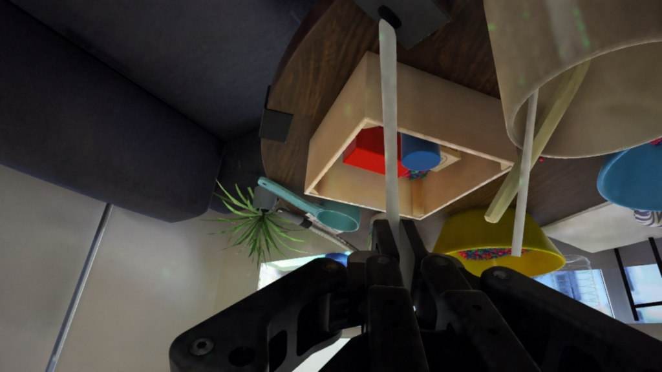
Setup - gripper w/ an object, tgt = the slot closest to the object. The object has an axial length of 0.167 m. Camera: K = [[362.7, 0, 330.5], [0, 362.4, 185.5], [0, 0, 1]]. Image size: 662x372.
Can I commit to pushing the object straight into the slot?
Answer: No. Tilt the object's rear end 4° to the near side, pivoting on its leading end. Move the object 2.2 mm to the far side. Then slide it straight in.
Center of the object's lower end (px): (387, 25)
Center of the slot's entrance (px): (389, 17)
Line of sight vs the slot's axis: 38°
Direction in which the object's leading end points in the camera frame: [0.04, -0.92, 0.39]
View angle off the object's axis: 43°
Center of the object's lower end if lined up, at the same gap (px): (389, 27)
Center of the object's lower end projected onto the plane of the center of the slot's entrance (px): (387, 14)
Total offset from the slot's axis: 2.7 mm
